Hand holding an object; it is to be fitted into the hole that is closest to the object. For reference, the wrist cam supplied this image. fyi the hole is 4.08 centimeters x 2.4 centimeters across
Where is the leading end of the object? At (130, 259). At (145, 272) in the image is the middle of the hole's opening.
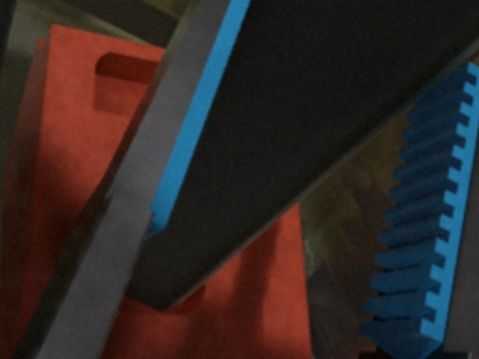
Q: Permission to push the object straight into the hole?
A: Not yet. Swing the object's back end 9 degrees down in the image, pivoting on its leading end. Roll it 19 degrees counterclockwise, as seen from its back end. Move the object 7.2 mm right and 1.5 mm down in the image. Then guide it straight in.
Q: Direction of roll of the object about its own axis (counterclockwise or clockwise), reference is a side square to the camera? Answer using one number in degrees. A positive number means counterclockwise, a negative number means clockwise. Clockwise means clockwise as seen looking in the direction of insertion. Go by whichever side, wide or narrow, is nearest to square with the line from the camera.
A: 21
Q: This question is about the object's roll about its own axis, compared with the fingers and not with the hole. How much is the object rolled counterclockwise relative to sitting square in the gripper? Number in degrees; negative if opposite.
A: 0
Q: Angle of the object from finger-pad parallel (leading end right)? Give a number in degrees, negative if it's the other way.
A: -1
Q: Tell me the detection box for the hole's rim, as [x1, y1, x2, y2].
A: [78, 230, 205, 314]
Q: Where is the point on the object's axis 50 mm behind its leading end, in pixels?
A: (200, 181)
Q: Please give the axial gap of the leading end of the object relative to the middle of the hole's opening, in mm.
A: 6.8 mm
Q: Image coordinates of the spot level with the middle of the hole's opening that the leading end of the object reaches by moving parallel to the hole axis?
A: (123, 264)
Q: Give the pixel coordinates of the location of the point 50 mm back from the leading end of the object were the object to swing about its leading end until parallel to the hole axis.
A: (197, 210)
